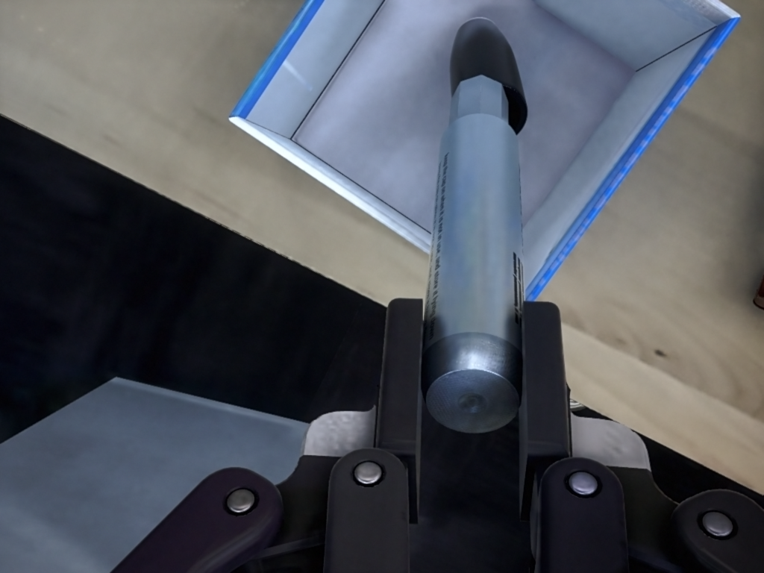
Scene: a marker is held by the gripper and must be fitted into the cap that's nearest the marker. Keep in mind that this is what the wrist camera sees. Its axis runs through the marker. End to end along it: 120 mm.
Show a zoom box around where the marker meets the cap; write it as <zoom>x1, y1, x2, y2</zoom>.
<zoom>330, 0, 560, 230</zoom>
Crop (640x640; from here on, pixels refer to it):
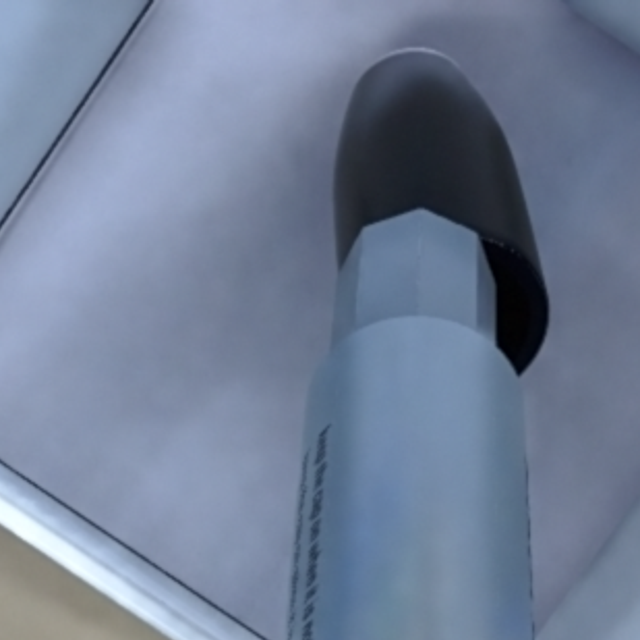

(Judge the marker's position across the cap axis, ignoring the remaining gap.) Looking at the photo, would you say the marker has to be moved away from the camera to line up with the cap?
Yes

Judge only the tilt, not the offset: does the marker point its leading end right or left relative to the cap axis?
Right

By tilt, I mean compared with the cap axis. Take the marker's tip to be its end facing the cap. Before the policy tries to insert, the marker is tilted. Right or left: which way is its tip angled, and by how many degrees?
Right, 5 degrees

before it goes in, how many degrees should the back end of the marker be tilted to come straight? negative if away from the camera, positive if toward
-5°

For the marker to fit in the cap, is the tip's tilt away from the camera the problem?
Yes

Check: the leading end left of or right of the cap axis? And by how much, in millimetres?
2.5 mm left

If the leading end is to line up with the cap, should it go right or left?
Right

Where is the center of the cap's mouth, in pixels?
(446, 324)

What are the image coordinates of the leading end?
(415, 281)

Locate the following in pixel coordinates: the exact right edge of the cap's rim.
(530, 309)

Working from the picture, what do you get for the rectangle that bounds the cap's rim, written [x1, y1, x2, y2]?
[363, 251, 530, 393]

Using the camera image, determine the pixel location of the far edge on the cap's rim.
(457, 393)

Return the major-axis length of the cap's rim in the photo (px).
168

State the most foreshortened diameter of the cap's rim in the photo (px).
140

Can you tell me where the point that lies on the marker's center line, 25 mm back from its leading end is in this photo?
(411, 404)

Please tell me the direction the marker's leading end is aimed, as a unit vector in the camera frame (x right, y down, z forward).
[0.10, -0.64, 0.76]

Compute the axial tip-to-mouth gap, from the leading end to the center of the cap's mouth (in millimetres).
3.9

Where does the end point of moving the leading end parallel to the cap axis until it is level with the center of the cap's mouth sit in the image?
(412, 261)

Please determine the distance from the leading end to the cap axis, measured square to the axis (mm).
8.8
